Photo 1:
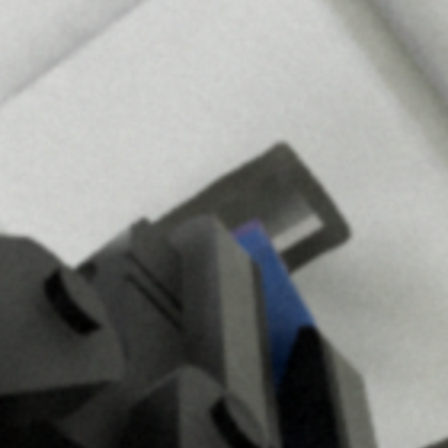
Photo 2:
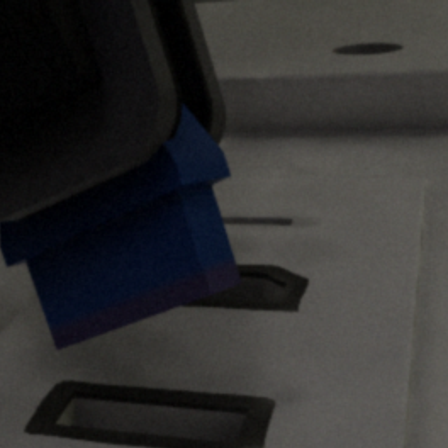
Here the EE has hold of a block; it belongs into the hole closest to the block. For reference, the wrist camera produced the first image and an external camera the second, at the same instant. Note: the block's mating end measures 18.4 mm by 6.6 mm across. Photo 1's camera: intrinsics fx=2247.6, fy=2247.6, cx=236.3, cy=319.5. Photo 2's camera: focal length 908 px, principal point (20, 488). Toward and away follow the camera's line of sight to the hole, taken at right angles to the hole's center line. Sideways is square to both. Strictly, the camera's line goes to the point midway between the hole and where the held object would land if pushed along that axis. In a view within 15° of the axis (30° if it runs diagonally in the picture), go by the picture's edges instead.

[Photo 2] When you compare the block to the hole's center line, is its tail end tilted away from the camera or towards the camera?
Away
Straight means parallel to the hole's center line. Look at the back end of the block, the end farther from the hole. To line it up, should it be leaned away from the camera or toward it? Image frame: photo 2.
Toward it
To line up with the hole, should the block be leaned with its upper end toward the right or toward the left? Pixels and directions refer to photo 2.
Its upper end should be leaned toward the right.
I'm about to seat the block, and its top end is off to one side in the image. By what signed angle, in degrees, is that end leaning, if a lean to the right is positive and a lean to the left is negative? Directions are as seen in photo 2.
-17°
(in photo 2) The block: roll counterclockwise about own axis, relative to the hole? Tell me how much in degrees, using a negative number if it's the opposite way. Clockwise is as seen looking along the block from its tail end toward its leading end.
-13
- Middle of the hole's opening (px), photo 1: (237, 238)
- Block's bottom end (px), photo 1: (191, 284)
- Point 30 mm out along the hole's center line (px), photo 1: (100, 376)
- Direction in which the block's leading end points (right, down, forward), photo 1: [-0.06, -0.47, 0.88]
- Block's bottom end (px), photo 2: (145, 318)
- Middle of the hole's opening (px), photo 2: (148, 415)
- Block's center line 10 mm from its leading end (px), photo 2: (112, 219)
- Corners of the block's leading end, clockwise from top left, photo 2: (56, 350), (91, 337), (242, 283), (211, 295)
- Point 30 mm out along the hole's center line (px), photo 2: (142, 112)
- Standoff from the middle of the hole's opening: 10.9 mm
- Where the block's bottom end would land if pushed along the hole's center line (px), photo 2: (147, 415)
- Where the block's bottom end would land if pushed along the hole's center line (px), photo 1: (237, 237)
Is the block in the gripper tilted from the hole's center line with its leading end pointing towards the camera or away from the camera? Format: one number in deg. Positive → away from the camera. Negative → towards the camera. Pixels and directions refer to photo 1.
20
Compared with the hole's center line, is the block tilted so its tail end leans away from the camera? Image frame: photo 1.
No
